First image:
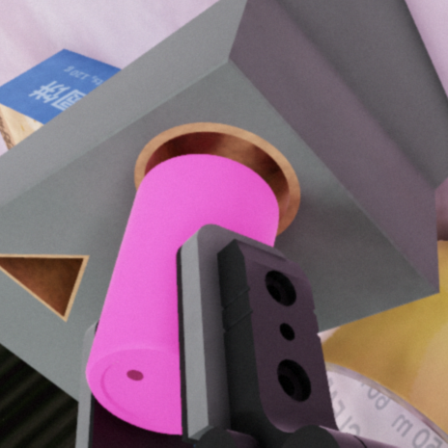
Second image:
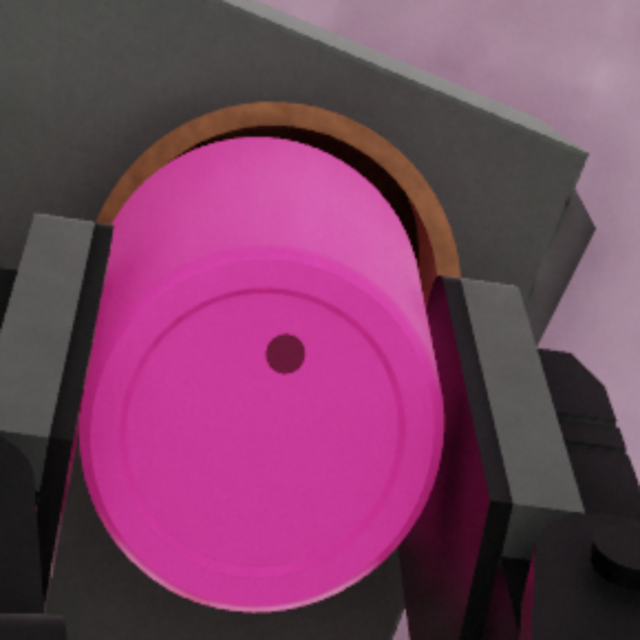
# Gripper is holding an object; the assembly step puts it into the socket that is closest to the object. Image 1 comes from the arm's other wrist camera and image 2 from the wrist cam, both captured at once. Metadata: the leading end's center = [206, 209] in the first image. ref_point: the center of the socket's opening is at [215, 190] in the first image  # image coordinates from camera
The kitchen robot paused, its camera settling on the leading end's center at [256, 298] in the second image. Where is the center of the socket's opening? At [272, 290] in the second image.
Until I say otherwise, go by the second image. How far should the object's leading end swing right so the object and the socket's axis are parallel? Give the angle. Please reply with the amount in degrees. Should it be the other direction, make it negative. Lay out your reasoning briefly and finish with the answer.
Leading end at [256, 298]
30 mm back along its center line: [267, 378]
If it were straight, that would be at [257, 367]
The difference has a component of 10.3 px right
At about 12.11 px/mm, that's 10.3 / 12.11 = 0.9 mm
Its rear end leans asin(0.9 / 30) = 2° that way, so its leading end points left
Answer: +2
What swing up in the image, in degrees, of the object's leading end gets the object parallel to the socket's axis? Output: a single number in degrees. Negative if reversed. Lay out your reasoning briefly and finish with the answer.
Leading end at [256, 298]
30 mm back along its center line: [267, 378]
If it were straight, that would be at [257, 367]
The difference has a component of 11.3 px down in the image
At about 12.27 px/mm, that's 11.3 / 12.27 = 0.9 mm
Its rear end leans asin(0.9 / 30) = 2° that way, so its leading end points up in the image
Answer: -2
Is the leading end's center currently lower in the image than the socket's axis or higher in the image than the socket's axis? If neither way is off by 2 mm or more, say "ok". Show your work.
Leading end at [256, 298], socket at [272, 290]
Gap along the axis ≈ 5.2 mm
Pushed straight in, it lands at [256, 288]
Its miss has a component of 2.3 px up in the image
Scale that way ≈ 10.08 px/mm
Offset = 2.3 / 10.08 = 0.2 mm
Answer: ok
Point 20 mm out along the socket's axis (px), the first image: [197, 254]
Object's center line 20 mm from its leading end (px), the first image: [191, 277]
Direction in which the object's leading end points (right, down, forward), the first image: [0.18, -0.64, 0.75]
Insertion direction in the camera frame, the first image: [0.22, -0.64, 0.73]
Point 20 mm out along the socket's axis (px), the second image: [275, 332]
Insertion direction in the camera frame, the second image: [-0.07, 0.06, 1.00]
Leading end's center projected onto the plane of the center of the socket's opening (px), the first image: [211, 194]
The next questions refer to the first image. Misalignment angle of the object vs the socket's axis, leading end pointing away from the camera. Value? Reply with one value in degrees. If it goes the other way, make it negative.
+1
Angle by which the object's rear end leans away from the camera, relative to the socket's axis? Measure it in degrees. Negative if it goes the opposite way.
-1
